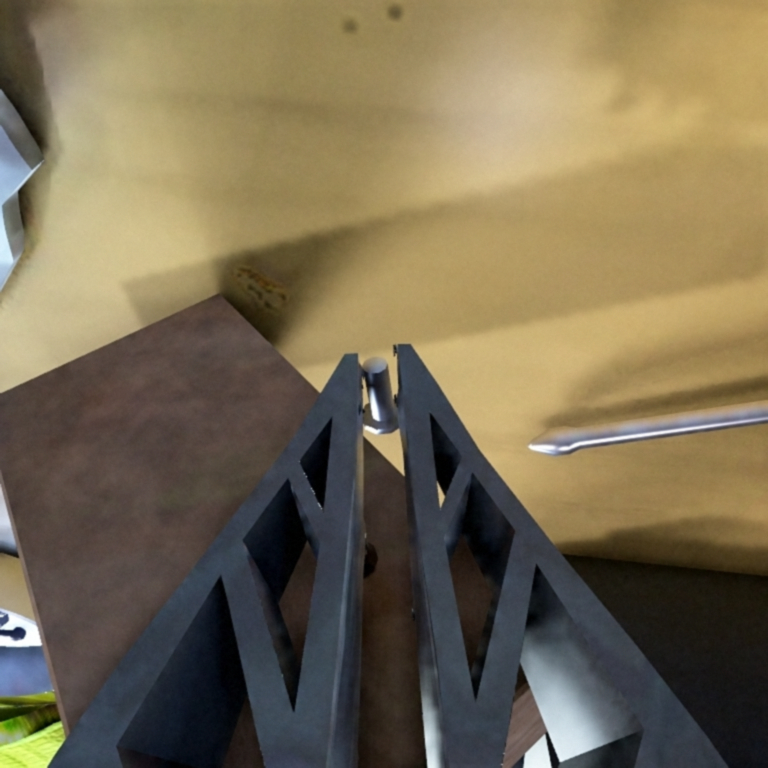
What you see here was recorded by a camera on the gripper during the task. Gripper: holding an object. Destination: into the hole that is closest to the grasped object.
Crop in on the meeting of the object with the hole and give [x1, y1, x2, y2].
[220, 290, 560, 630]
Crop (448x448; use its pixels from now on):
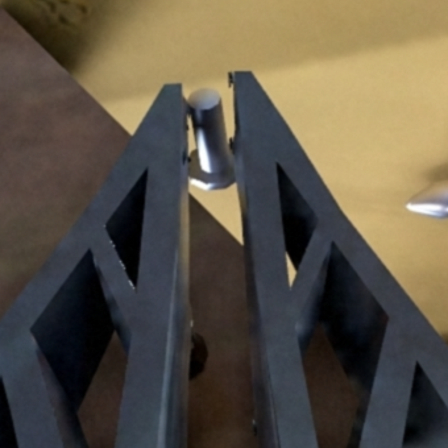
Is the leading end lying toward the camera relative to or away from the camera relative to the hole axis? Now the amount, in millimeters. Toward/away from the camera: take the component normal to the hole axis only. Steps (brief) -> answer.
Leading end at (217, 175), hole at (176, 355)
Gap along the axis ≈ 15.6 mm
Pushed straight in, it lands at (235, 277)
Its miss has a component of 61.1 px away from the camera
Scale that way ≈ 8.46 px/mm
Offset = 61.1 / 8.46 = 7.2 mm
Answer: away, 7.2 mm
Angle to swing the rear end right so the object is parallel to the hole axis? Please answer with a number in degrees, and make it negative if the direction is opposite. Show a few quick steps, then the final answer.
Leading end at (217, 175)
10 mm back along its center line: (203, 93)
If it were straight, that would be at (202, 92)
The difference has a component of 0.9 px right
At about 12.19 px/mm, that's 0.9 / 12.19 = 0.1 mm
Its rear end leans asin(0.1 / 10) = 1° that way, so its leading end points left
Answer: -1
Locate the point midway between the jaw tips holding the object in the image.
(214, 132)
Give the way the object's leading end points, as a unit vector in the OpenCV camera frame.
[0.11, 0.72, 0.68]
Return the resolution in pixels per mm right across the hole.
10.4
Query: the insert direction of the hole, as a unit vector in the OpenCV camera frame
[0.12, 0.73, 0.67]
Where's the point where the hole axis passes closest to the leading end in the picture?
(146, 257)
